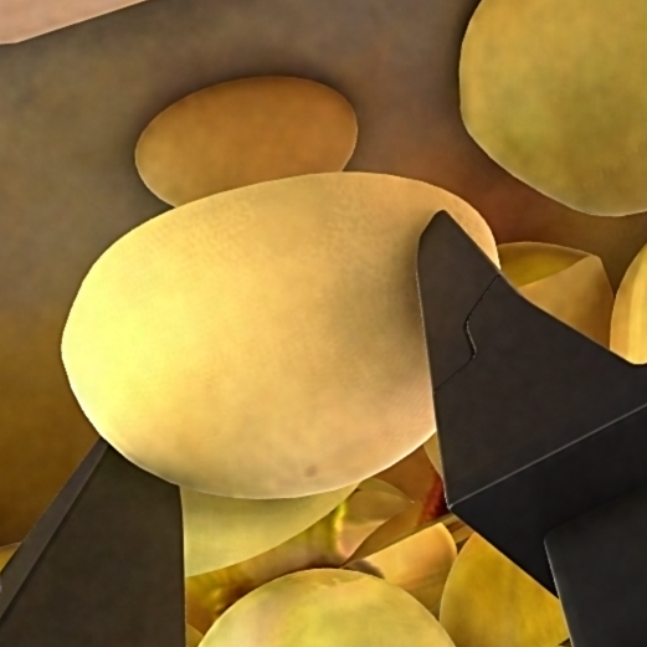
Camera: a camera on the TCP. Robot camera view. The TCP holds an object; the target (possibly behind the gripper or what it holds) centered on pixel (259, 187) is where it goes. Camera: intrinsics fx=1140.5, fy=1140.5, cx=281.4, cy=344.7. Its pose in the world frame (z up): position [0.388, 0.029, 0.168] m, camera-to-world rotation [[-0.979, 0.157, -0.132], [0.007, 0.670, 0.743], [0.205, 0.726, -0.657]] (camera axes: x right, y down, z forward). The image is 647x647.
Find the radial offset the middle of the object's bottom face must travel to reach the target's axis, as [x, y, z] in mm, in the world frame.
[-2.6, 1.7, 0.0]

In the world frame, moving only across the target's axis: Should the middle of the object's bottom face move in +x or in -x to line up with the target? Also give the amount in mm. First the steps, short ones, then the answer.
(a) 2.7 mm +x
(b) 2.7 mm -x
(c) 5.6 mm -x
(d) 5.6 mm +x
Move right ≈ 2.3 mm, along [-0.98, -0.19, 0.00]
Move away from the camera ≈ 2.1 mm, along [-0.19, 0.98, 0.00]
x: 2.3 × -0.98 + 2.1 × -0.19 = -2.7 mm
Final answer: b

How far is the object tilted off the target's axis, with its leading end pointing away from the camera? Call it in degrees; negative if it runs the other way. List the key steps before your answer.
Leading end at (281, 312)
20 mm back along its center line: (311, 415)
If it were straight, that would be at (309, 408)
The difference has a component of 7.8 px away from the camera
At about 4.13 px/mm, that's 7.8 / 4.13 = 1.9 mm
Its back end leans asin(1.9 / 20) = 5° that way, so its leading end points toward the camera
Final answer: -5

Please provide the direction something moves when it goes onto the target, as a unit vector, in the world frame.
[0.00, 0.00, -1.00]

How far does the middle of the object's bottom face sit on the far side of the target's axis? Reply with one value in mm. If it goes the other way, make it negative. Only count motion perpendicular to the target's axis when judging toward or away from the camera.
-2.1

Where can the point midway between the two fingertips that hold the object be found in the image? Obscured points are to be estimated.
(284, 332)

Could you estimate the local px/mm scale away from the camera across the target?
4.3

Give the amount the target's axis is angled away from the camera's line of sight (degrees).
41°

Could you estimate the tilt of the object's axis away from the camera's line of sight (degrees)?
53°

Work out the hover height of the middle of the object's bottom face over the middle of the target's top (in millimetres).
32.4 mm

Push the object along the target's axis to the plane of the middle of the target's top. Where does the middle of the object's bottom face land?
(244, 182)
